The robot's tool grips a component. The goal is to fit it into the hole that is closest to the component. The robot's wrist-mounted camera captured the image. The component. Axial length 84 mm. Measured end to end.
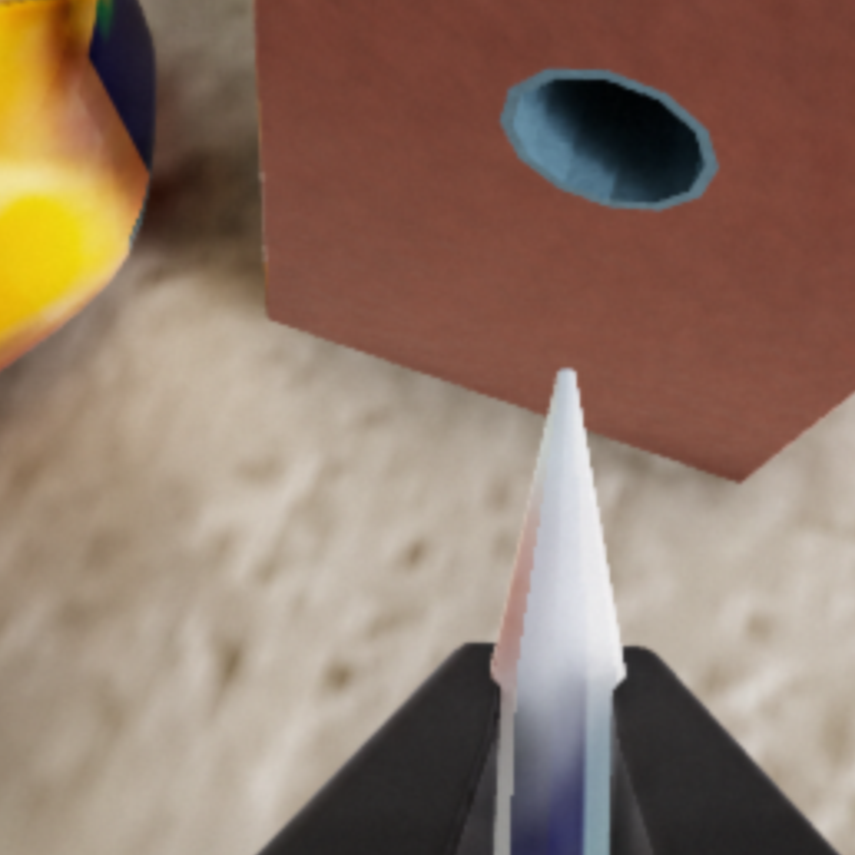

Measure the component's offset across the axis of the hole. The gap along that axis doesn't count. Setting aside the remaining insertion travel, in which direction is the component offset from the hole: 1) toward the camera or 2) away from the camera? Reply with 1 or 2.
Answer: 2

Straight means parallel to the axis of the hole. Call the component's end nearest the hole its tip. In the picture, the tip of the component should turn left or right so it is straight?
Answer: right

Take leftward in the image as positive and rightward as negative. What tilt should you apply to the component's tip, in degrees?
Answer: -15°

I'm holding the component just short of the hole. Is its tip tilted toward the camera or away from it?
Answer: Toward the camera.

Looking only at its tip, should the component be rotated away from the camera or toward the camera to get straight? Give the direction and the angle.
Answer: Away from the camera, 5°

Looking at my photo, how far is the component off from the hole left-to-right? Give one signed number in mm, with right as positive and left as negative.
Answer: +1.8 mm

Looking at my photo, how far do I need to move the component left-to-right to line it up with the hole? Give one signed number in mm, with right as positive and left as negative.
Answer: -1.8 mm
